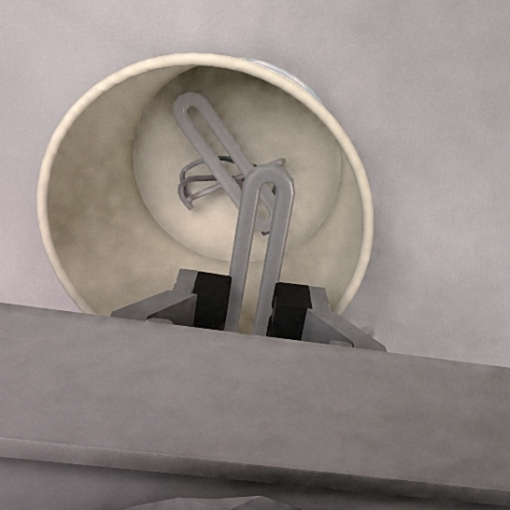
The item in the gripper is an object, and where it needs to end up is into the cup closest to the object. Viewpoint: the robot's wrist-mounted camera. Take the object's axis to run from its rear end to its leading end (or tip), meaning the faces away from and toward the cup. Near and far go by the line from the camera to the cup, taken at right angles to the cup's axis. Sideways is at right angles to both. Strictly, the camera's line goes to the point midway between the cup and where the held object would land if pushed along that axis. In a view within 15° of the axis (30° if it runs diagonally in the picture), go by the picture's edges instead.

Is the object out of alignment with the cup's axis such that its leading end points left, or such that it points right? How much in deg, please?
Left, 4.8°
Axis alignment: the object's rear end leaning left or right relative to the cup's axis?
Right
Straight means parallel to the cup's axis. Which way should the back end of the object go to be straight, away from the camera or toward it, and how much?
Away from the camera, 2.9 degrees.
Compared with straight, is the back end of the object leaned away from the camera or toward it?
Toward the camera
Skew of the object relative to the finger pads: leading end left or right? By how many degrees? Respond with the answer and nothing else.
Left, 0.1°
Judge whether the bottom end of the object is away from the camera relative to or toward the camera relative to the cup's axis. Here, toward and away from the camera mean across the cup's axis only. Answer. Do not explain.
Away
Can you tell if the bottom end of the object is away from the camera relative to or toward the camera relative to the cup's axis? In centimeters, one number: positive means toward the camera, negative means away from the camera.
-0.34
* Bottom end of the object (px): (255, 264)
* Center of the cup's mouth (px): (203, 228)
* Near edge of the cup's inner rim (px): (259, 77)
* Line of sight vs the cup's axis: 24.6°
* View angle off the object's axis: 24.3°
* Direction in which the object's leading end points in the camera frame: [-0.06, -0.32, 0.95]
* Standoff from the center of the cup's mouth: 0.29 cm
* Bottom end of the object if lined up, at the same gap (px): (201, 232)
